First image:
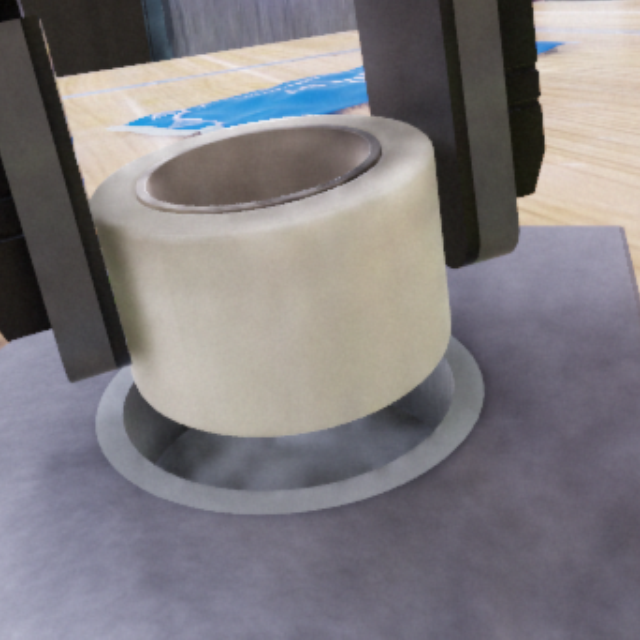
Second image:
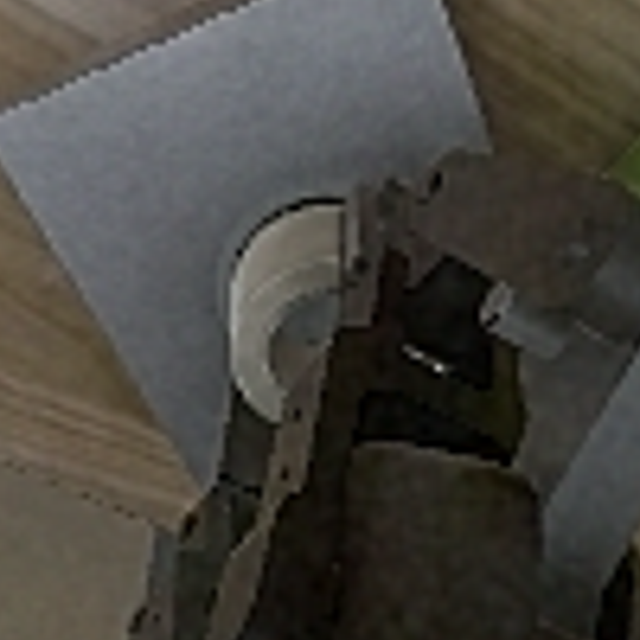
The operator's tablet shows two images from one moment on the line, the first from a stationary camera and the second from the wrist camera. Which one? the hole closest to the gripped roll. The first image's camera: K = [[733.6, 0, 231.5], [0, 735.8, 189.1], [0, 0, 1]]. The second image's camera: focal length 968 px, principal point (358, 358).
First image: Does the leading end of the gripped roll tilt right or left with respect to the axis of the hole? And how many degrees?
right, 3°
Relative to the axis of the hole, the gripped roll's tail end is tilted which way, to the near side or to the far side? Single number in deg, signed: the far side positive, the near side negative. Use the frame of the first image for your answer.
-4
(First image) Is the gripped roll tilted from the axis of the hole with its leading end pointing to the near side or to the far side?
far side
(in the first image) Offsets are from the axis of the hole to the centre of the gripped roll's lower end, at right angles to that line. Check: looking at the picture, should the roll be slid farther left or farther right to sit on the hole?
Farther left
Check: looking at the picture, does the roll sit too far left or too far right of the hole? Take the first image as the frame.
Too far right
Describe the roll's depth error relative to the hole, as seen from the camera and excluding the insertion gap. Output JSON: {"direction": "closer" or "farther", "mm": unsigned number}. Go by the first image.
{"direction": "farther", "mm": 1}
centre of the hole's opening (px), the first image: (284, 381)
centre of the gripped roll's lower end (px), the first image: (287, 334)
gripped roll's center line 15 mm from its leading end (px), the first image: (267, 225)
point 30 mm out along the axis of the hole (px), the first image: (253, 150)
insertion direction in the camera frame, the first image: [0.14, 0.96, 0.26]
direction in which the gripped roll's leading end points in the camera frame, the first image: [0.18, 0.93, 0.32]
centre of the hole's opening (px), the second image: (330, 288)
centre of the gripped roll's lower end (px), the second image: (330, 292)
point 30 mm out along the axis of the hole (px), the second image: (338, 359)
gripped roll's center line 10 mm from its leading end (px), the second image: (333, 318)
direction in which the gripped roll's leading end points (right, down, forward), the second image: [-0.09, -0.56, 0.82]
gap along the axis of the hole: 6 mm
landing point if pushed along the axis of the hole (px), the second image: (329, 280)
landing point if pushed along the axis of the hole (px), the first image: (293, 374)
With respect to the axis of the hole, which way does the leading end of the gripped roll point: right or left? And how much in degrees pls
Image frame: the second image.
0°
